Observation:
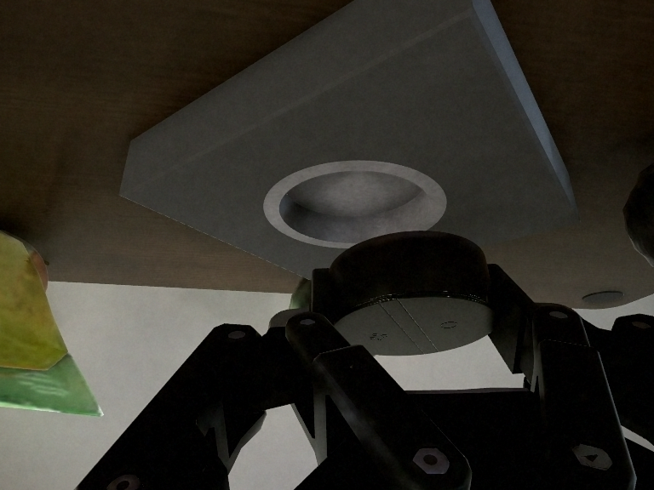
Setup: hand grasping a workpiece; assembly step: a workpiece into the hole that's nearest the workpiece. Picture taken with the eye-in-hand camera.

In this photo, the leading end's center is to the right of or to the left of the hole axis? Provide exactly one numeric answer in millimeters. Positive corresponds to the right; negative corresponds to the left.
+18
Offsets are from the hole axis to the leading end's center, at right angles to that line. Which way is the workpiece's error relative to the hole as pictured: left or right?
Right
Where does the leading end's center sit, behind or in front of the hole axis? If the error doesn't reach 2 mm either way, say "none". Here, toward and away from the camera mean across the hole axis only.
none
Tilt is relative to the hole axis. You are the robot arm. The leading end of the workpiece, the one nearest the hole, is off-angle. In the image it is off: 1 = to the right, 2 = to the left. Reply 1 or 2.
2
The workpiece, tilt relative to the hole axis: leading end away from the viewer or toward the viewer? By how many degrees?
Away, 7°
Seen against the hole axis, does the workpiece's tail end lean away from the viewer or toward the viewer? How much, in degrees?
Toward, 7°
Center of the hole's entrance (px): (354, 212)
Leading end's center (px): (405, 272)
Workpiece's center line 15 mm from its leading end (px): (410, 310)
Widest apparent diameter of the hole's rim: 151 px
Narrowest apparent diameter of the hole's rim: 72 px
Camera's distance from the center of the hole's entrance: 17.8 cm
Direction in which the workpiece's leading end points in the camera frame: [-0.02, -0.86, 0.52]
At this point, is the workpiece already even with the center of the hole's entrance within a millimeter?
No
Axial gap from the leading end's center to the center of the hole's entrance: 26 mm
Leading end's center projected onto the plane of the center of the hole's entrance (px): (401, 209)
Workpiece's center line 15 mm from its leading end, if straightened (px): (408, 312)
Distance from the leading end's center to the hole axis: 18 mm
